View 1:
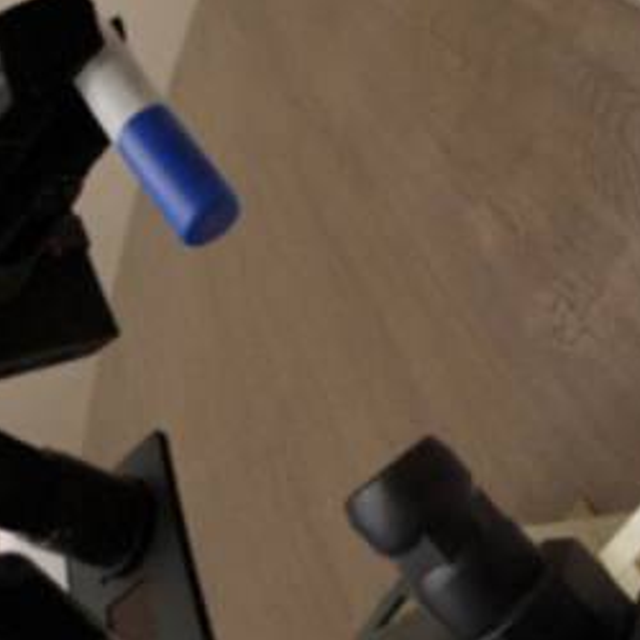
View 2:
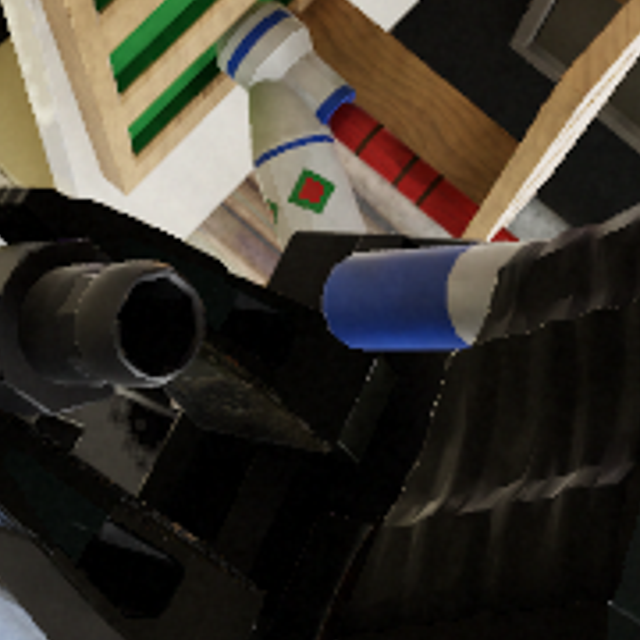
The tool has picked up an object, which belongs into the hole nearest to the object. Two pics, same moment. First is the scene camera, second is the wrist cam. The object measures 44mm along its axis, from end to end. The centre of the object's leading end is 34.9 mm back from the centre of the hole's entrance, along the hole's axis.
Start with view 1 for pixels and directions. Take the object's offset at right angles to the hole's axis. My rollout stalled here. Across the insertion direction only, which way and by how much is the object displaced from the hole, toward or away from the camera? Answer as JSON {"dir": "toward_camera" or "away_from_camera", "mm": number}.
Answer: {"dir": "away_from_camera", "mm": 2.1}

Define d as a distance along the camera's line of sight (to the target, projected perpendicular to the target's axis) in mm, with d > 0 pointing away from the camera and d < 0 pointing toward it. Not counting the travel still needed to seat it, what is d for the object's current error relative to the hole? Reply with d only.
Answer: 2.1

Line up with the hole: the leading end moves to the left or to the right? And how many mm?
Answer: left, 1.6 mm

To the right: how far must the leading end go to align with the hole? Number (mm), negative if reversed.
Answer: -1.6
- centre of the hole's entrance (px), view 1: (386, 468)
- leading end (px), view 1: (214, 226)
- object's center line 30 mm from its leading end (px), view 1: (102, 66)
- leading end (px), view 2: (354, 301)
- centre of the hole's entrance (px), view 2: (160, 323)
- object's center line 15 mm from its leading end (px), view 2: (467, 297)
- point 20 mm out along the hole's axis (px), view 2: (271, 320)
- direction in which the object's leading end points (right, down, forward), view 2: [-0.68, 0.14, 0.72]
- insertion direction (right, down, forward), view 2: [-0.70, 0.14, 0.70]
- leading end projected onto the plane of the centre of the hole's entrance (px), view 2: (144, 308)
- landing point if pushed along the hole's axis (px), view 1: (397, 459)

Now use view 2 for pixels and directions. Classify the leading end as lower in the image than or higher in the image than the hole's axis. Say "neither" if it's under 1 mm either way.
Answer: higher

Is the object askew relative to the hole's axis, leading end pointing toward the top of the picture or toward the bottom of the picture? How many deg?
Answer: up, 0.1°
